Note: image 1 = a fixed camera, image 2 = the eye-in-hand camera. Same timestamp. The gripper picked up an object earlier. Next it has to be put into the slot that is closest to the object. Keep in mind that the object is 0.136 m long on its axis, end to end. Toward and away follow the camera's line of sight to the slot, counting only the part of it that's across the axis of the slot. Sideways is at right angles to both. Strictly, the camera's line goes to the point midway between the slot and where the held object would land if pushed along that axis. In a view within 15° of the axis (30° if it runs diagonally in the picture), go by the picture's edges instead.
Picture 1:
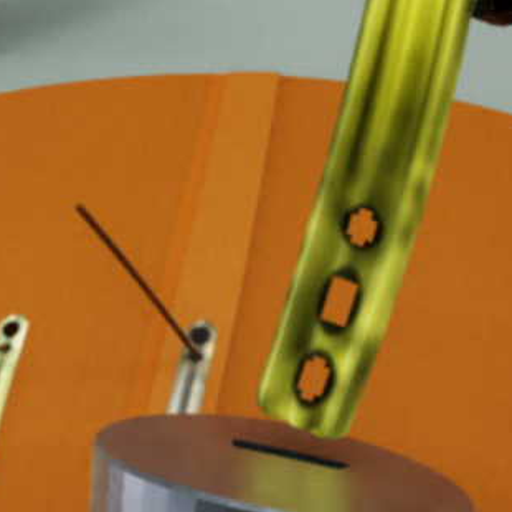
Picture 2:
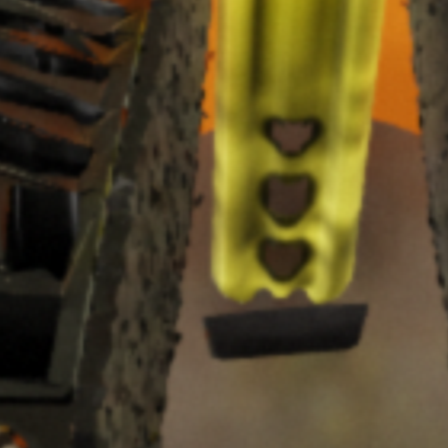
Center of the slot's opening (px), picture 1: x=288, y=454
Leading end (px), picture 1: x=296, y=426
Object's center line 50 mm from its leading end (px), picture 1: x=400, y=85
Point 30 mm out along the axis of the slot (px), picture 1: x=316, y=229
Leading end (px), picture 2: x=281, y=294
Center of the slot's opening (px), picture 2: x=284, y=331
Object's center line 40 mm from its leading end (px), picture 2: x=297, y=60
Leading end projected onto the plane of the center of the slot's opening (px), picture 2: x=286, y=311
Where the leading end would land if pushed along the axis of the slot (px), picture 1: x=292, y=451
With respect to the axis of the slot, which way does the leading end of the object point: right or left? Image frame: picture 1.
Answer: Left
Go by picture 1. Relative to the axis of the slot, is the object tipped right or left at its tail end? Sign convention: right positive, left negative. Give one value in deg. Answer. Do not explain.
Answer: 10.7
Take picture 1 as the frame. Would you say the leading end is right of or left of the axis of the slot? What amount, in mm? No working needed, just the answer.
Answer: Right, 0.4 mm
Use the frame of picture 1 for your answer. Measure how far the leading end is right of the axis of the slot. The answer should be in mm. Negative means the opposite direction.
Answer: 0.4
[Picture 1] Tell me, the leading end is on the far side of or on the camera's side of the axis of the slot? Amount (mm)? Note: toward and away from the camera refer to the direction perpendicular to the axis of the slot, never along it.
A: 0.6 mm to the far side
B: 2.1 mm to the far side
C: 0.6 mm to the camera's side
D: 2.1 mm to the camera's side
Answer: B
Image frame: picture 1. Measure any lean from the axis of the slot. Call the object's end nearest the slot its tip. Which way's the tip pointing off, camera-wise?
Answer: Away from the camera.
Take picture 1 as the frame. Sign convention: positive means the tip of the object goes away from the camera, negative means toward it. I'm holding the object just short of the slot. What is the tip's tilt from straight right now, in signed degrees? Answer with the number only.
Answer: 1.8
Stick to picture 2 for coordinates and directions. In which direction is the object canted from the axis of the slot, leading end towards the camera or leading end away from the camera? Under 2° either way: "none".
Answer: Away
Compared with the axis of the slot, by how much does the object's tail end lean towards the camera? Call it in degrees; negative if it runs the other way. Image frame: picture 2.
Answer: 3.7
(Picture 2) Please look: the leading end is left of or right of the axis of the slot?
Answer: Right
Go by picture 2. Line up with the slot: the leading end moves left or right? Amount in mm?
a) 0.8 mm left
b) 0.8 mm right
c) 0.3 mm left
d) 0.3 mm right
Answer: a
